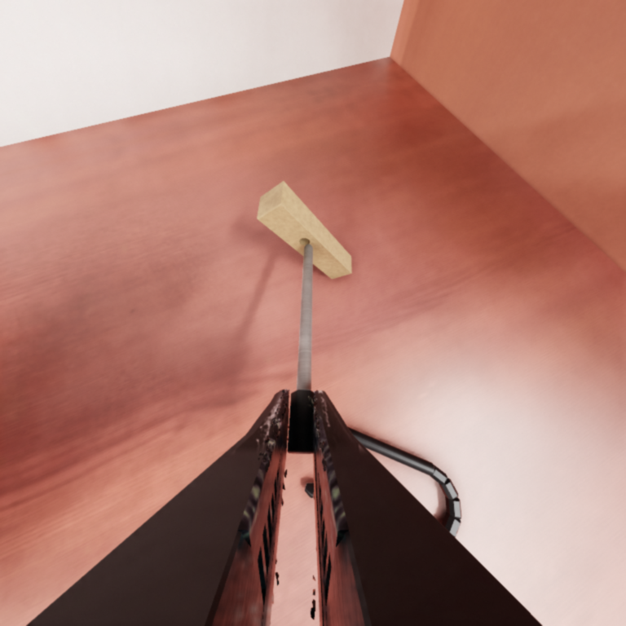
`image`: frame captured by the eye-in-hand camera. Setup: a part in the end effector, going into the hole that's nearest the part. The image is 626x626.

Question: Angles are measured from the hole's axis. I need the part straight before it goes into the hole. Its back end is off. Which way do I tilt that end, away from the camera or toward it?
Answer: Away from the camera.
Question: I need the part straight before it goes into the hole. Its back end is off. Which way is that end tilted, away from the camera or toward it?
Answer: Toward the camera.
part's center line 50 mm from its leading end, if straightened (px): (305, 306)
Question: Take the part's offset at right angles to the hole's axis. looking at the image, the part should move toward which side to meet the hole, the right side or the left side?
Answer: the left side
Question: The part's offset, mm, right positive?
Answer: 3.3 mm
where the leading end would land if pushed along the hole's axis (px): (308, 243)
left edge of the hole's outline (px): (299, 241)
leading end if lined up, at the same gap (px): (304, 245)
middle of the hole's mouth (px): (304, 241)
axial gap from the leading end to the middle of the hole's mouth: 3.0 mm
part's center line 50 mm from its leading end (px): (306, 295)
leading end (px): (308, 246)
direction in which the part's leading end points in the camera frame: [0.01, -0.81, 0.59]
